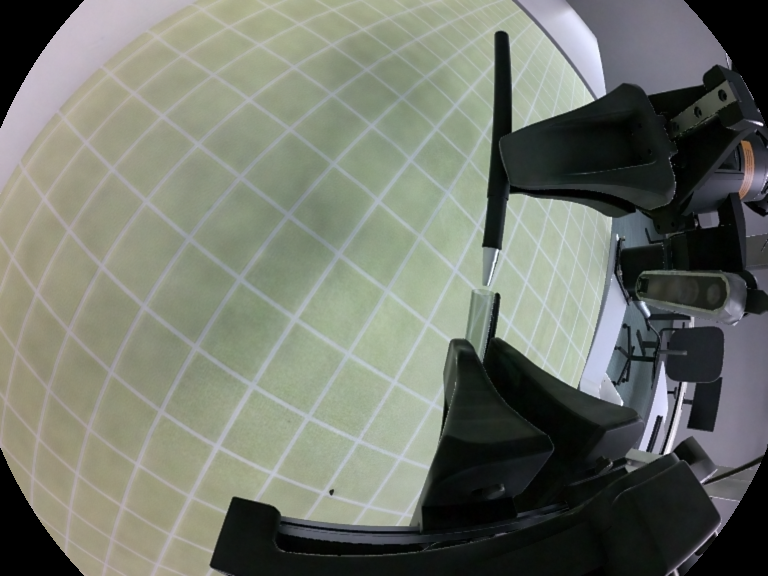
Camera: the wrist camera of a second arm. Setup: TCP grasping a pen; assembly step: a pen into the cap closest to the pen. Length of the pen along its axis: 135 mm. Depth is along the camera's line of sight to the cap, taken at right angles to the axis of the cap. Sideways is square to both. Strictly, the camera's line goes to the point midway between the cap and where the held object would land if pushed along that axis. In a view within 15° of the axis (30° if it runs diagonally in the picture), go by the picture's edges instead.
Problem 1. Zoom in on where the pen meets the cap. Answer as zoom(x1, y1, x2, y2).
zoom(410, 210, 530, 330)
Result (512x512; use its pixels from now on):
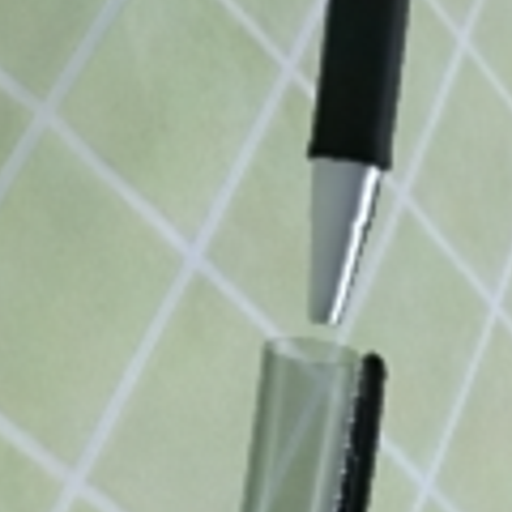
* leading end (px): (323, 323)
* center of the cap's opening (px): (312, 350)
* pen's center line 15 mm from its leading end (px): (347, 169)
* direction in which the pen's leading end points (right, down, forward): [-0.15, 0.98, 0.10]
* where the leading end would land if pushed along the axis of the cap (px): (320, 347)
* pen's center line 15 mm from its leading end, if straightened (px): (342, 168)
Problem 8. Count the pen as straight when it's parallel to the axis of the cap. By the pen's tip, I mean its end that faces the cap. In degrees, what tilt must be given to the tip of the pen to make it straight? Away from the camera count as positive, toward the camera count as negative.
+11°
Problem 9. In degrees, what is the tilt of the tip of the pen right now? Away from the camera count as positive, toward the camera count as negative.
-11°
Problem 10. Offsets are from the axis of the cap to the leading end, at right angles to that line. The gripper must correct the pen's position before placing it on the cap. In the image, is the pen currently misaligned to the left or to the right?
To the right
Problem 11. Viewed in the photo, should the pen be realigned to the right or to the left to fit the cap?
Left
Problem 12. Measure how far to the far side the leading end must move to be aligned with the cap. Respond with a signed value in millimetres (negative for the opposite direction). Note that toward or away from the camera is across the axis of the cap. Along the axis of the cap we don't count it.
-1
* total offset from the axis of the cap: 2 mm
